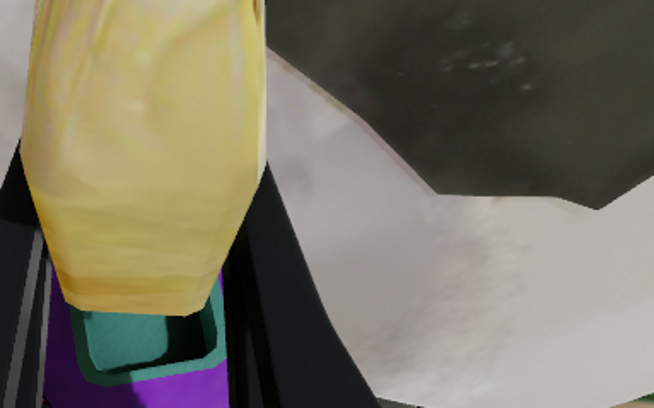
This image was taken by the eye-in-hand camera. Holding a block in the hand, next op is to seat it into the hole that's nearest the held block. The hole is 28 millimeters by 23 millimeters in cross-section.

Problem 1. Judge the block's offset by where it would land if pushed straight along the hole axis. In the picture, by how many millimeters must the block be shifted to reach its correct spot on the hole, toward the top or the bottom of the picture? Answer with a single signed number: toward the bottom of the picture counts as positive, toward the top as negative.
+3.5 mm

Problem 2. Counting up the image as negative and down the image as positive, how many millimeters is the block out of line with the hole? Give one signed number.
-3.5 mm

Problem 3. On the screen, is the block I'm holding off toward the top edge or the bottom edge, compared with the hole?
top

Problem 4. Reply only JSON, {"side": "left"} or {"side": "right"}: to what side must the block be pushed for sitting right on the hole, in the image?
{"side": "right"}

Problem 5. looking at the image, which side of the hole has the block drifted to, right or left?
left

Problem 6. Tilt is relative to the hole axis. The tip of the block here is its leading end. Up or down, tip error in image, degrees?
Up 2.9°

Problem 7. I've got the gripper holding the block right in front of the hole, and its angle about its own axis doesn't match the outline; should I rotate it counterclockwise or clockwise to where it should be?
Rotate it 13.0° counterclockwise.

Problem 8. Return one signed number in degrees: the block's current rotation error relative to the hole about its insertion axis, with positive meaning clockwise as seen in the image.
13.0

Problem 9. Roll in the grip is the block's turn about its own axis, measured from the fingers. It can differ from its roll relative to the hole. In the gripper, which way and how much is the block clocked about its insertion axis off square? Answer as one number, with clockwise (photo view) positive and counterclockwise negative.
2.3°

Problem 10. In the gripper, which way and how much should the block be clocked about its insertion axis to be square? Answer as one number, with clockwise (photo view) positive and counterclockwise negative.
-2.3°

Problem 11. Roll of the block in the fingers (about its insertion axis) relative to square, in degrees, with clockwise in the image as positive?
2.3°
